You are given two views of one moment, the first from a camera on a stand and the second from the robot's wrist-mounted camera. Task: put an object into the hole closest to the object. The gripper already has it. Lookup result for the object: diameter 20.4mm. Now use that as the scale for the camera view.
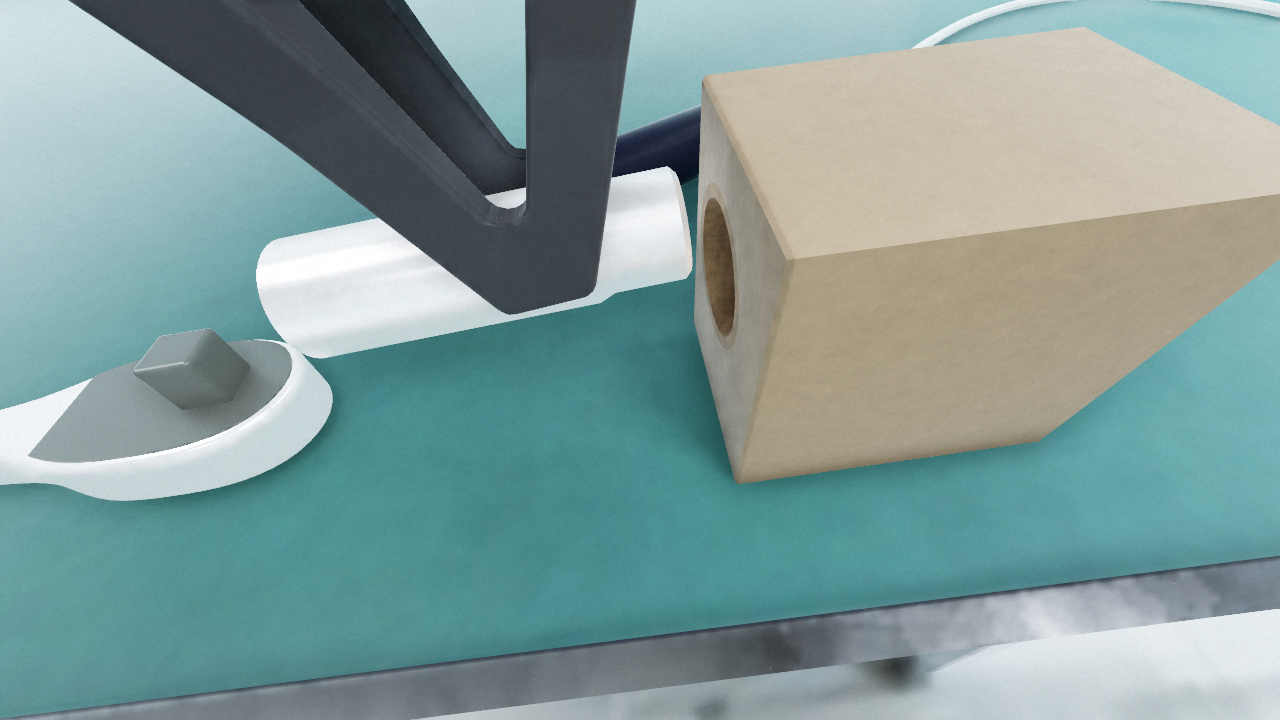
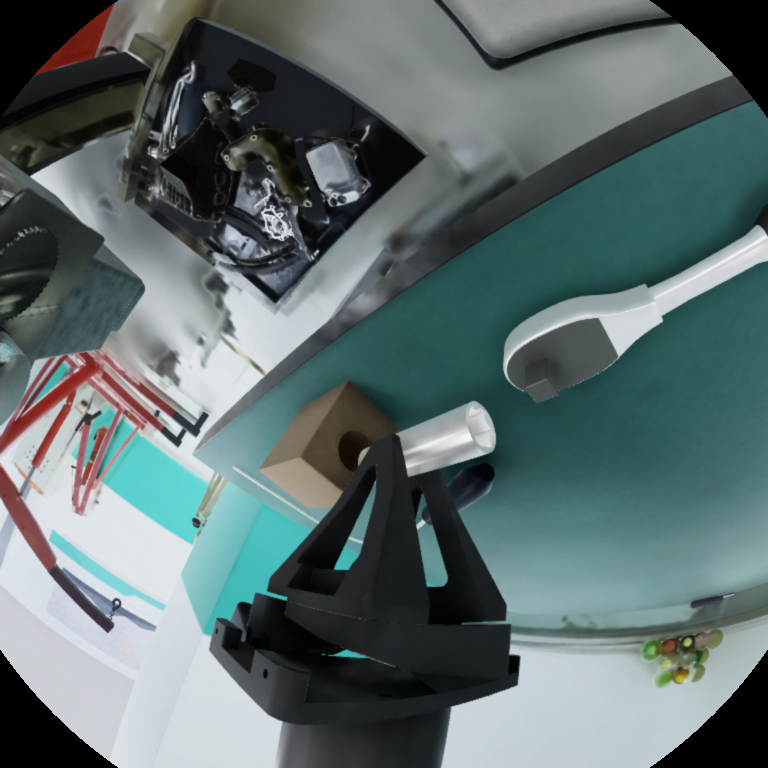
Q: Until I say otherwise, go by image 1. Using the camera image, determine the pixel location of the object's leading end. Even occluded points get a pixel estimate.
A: (682, 223)

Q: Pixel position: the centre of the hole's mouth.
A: (717, 269)

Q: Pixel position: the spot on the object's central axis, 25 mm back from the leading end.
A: (534, 253)

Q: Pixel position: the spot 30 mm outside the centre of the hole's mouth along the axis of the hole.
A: (529, 294)

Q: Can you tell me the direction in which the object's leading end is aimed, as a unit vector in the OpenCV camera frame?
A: [0.98, -0.19, -0.03]

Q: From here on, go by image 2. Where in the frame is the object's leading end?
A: (371, 465)

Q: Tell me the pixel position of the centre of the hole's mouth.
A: (356, 451)

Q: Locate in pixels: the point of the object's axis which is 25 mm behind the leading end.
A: (407, 453)

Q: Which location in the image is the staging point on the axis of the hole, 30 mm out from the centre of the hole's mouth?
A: (397, 439)

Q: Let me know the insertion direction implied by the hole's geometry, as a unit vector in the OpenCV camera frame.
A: [-0.65, 0.32, 0.68]

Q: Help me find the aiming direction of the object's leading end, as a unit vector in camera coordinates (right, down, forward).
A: [-0.66, 0.38, 0.64]

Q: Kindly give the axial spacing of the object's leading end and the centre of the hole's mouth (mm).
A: 4.1

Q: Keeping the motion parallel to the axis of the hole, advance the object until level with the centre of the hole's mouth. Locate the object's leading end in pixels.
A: (366, 466)

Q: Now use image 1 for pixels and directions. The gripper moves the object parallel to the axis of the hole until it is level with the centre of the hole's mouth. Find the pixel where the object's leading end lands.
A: (706, 219)

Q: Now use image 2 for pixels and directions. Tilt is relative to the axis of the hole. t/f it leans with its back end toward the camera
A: false

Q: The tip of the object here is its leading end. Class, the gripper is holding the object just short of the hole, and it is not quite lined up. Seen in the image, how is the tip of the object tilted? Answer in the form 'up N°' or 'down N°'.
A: down 3°

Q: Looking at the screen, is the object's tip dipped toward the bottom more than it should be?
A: Yes

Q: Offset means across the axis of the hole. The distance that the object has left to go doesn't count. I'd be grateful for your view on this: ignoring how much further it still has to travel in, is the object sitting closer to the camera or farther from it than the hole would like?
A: farther

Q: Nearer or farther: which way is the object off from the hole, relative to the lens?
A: Farther
